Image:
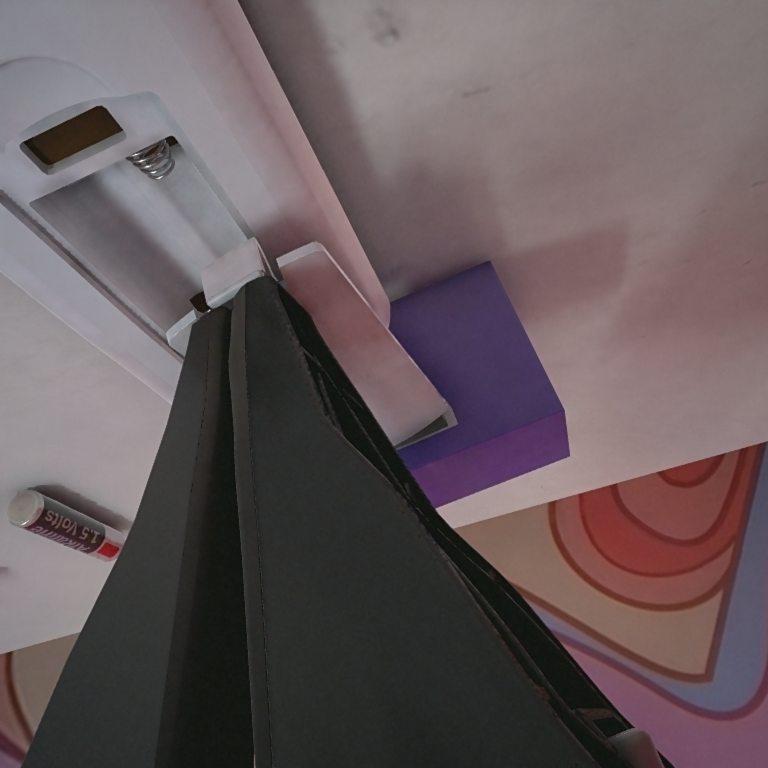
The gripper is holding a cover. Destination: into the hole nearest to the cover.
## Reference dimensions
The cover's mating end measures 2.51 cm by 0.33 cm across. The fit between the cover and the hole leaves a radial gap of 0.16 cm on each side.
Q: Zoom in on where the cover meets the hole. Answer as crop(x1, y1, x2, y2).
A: crop(150, 210, 520, 580)
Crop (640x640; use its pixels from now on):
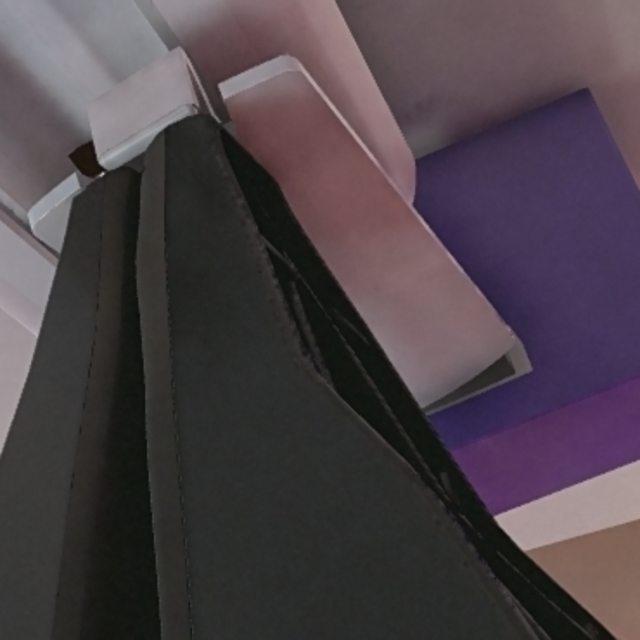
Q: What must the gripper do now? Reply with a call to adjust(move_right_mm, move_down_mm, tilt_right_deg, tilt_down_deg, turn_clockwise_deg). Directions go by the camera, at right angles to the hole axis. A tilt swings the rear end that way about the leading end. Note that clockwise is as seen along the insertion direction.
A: adjust(-3.8, -0.2, 5, -2, 5)
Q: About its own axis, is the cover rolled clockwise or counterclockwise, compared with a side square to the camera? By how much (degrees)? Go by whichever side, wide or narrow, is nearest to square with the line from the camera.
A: clockwise, 21°
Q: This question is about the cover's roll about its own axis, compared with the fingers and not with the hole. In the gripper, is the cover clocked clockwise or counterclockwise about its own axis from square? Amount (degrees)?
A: counterclockwise, 2°
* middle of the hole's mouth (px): x=402, y=396
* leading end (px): x=430, y=393
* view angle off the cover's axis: 28°
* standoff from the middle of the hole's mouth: 0.5 mm
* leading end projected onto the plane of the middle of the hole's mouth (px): x=431, y=395
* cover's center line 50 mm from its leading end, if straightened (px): x=278, y=175
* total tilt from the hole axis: 6°
